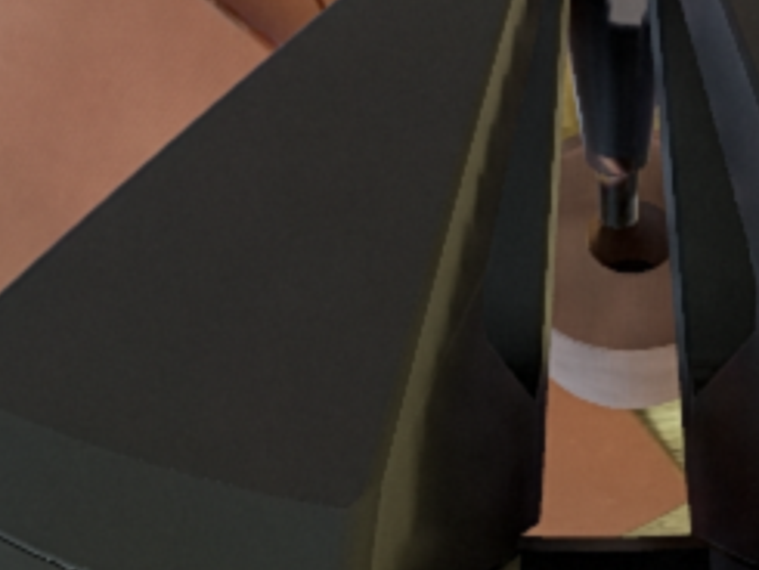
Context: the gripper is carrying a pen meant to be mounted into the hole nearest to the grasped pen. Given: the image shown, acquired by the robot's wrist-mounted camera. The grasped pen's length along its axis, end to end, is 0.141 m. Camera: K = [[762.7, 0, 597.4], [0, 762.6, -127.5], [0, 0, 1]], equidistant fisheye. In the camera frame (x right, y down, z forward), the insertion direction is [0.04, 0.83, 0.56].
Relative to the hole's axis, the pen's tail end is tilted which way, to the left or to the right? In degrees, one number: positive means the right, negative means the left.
0

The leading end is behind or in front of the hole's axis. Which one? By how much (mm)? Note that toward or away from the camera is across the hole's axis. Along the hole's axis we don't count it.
Behind, 2.0 mm

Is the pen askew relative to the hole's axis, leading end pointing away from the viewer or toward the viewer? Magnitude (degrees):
Toward, 16°
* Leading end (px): (618, 216)
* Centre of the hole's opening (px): (631, 235)
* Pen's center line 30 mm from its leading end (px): (615, 42)
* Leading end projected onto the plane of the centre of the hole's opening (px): (618, 224)
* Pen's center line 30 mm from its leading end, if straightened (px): (614, 86)
